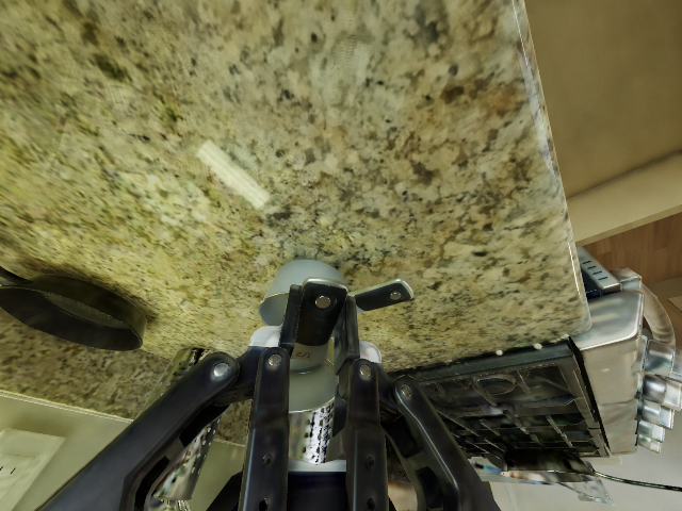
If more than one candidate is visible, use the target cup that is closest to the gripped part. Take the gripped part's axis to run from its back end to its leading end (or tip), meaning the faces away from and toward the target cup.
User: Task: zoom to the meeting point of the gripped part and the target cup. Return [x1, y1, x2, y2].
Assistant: [220, 240, 380, 400]
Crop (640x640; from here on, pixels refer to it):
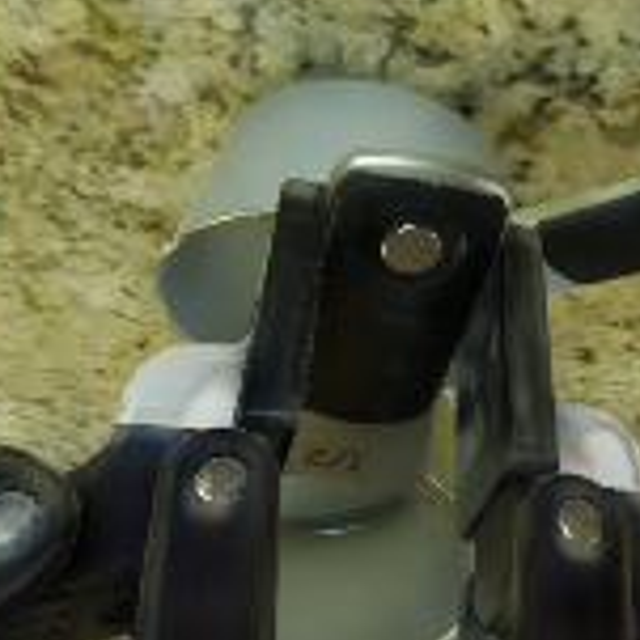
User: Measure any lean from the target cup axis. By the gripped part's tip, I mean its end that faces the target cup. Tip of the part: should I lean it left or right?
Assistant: Right.
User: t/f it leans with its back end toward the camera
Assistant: true
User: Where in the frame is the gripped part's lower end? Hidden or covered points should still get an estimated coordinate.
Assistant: (307, 436)
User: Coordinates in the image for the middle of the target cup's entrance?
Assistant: (333, 320)
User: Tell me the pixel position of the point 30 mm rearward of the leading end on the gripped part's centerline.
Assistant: (293, 571)
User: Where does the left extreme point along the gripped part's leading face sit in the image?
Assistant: (151, 422)
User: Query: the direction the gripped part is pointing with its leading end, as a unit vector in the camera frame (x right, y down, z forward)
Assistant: [-0.08, -0.51, 0.86]
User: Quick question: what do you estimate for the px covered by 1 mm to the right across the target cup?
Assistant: 4.2
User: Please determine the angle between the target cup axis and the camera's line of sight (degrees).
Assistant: 60.6°
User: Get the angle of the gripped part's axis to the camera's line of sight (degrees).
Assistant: 52.9°
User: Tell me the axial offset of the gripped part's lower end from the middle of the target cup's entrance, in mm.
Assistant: 28.1 mm
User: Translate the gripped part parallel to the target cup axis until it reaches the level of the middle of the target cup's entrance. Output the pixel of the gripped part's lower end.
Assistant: (333, 322)
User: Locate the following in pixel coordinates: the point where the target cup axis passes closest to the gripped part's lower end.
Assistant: (307, 434)
